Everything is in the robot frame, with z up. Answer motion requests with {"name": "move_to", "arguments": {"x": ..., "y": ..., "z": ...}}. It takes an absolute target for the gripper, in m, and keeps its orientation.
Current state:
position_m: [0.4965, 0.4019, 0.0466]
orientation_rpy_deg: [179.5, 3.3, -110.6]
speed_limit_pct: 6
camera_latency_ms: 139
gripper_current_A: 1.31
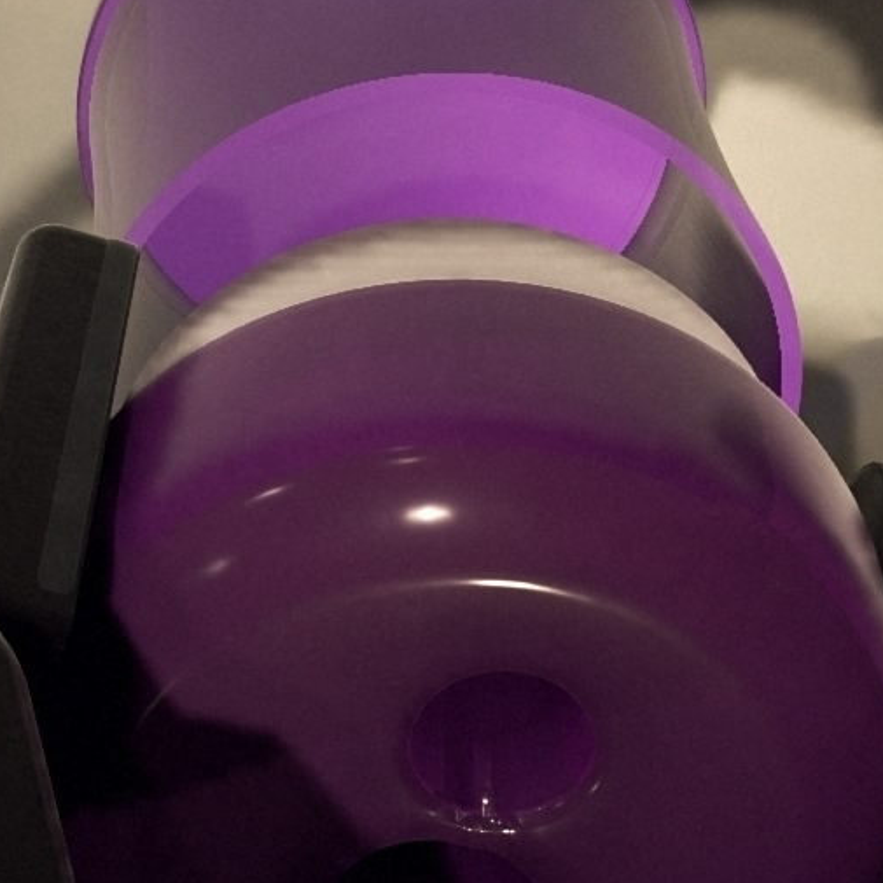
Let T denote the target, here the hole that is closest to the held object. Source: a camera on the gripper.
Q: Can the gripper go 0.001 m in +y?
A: {"name": "move_to", "arguments": {"x": 0.4965, "y": 0.4029, "z": 0.0466}}

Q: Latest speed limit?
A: 6%
